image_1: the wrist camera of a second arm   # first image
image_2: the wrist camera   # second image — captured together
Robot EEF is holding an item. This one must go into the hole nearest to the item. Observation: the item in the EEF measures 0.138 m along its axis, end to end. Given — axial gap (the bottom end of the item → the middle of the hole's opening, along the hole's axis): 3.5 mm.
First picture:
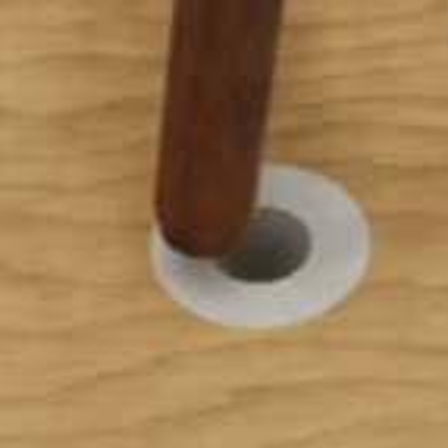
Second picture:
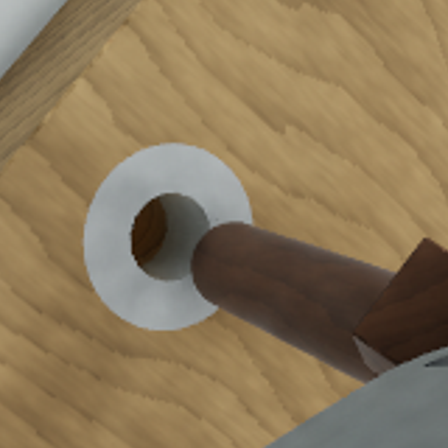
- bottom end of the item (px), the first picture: (200, 234)
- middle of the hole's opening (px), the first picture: (260, 244)
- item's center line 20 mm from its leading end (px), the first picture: (220, 73)
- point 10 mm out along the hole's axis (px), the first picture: (258, 176)
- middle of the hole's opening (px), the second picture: (170, 237)
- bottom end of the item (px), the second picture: (223, 261)
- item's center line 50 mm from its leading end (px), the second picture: (374, 325)
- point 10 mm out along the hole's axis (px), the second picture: (206, 245)
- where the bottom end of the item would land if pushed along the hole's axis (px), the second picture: (211, 258)
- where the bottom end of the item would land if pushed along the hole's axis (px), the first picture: (201, 257)

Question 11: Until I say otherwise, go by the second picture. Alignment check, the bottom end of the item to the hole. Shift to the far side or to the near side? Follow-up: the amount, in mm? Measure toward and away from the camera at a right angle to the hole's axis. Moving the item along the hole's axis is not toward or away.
near side, 6.4 mm

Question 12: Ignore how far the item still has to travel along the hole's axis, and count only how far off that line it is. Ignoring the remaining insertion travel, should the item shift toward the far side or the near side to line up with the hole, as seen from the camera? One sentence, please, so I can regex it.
It should shift toward the near side.

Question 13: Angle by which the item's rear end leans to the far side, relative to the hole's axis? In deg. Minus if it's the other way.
-10.4

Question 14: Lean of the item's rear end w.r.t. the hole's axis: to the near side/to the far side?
near side

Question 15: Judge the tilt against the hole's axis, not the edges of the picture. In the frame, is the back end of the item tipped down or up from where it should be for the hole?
down

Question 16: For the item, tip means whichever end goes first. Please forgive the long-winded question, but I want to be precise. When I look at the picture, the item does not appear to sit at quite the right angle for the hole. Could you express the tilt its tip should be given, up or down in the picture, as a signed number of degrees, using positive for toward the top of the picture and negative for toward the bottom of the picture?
-2.9°

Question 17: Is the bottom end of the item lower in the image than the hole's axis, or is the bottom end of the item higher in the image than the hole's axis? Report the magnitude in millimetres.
lower, 1.4 mm

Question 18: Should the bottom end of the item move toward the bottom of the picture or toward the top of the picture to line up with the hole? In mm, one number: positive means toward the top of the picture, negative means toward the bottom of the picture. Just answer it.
1.4
